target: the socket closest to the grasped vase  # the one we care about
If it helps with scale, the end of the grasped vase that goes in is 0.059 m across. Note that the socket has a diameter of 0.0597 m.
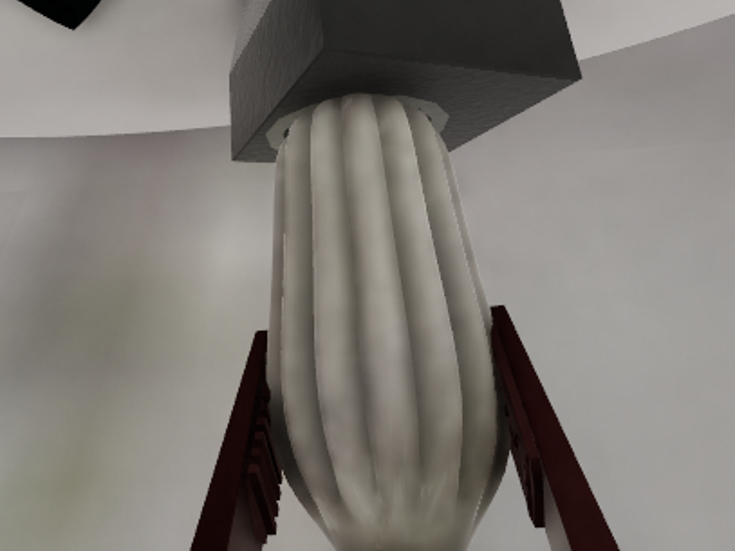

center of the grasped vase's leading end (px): [357, 134]
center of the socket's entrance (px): [356, 132]
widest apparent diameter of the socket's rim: 148 px
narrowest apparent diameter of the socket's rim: 50 px
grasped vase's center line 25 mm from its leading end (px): [364, 194]
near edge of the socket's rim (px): [353, 103]
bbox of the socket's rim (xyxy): [282, 103, 429, 155]
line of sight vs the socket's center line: 70°
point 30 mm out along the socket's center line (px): [365, 206]
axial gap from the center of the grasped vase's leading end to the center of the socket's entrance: 10 mm
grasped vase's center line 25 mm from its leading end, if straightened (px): [365, 203]
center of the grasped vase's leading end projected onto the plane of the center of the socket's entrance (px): [354, 109]
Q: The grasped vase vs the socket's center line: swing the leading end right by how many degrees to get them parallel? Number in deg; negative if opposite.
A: 0
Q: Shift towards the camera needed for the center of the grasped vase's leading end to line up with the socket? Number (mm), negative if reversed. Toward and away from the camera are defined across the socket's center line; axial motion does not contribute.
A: -24
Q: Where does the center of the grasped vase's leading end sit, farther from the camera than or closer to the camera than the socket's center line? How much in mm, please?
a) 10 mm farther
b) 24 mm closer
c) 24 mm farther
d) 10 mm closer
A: b
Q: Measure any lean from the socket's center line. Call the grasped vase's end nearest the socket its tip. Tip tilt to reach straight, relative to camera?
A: 19° toward the camera.
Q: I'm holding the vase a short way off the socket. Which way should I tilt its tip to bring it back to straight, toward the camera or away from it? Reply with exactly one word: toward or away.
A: toward
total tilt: 19°
